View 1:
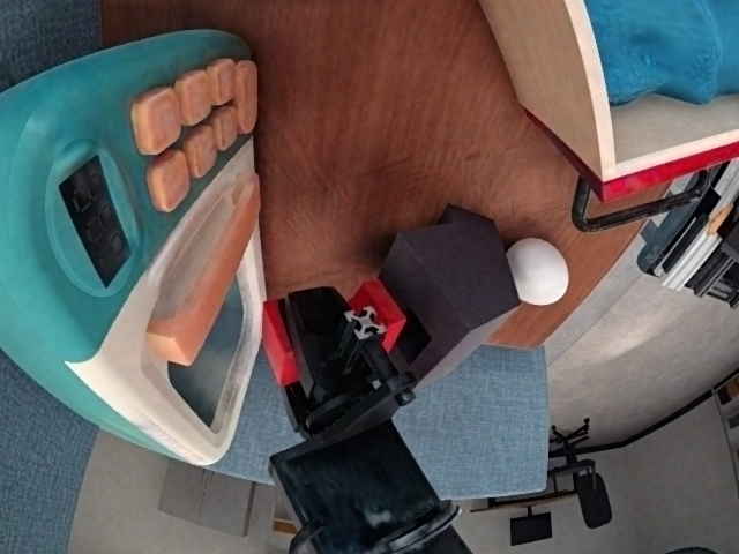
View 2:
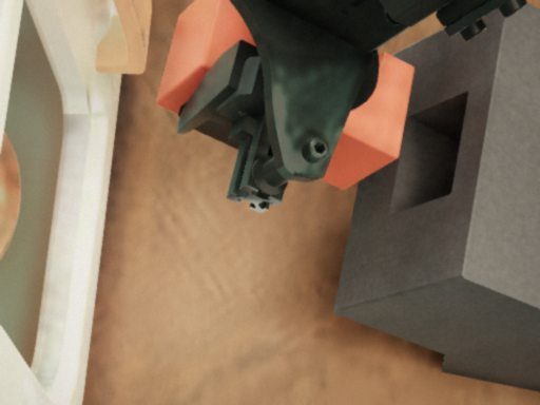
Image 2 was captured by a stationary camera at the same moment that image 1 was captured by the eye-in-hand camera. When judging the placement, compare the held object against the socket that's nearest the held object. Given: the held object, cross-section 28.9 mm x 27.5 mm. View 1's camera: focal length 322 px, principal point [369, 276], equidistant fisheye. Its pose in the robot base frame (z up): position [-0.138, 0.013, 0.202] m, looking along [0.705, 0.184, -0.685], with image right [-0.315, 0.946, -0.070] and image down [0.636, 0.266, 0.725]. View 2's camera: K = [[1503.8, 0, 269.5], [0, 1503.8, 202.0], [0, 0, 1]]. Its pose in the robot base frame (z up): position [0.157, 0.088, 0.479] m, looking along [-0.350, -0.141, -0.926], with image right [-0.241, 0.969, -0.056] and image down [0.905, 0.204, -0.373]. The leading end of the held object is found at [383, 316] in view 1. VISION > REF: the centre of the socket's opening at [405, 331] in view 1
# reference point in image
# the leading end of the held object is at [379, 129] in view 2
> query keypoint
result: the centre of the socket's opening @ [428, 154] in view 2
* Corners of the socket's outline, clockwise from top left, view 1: [401, 294], [432, 339], [409, 365], [384, 325]
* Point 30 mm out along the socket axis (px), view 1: [357, 350]
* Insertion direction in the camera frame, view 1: [0.84, -0.22, 0.51]
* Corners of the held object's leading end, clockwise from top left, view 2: [361, 103], [416, 66], [399, 158], [343, 191]
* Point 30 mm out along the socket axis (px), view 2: [336, 113]
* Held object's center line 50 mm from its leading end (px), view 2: [222, 54]
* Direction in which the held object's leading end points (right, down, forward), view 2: [0.85, 0.38, 0.37]
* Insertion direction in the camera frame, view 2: [0.84, 0.34, 0.42]
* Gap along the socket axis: 11 mm
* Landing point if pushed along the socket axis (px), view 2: [410, 143]
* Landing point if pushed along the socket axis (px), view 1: [400, 311]

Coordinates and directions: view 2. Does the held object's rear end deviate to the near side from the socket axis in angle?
No

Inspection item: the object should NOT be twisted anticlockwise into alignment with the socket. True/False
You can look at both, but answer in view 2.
True

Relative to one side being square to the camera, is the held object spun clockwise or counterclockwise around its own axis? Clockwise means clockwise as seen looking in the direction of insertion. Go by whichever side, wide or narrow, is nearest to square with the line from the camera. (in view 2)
Counterclockwise

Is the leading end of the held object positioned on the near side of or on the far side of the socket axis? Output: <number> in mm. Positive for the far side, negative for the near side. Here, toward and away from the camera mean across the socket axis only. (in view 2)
11

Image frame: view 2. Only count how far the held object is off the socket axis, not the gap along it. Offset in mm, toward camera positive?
-11 mm

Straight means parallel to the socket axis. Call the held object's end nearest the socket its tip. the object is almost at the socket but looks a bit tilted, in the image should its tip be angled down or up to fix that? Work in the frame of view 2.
its tip should be angled up.

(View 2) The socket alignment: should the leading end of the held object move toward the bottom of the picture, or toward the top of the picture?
Down

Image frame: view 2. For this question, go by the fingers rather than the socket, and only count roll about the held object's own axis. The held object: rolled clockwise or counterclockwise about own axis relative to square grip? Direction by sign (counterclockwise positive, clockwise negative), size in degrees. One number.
2

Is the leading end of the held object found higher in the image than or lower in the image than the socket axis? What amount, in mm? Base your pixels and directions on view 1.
Higher, 11 mm

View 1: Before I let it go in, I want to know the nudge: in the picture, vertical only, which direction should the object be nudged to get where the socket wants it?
Down
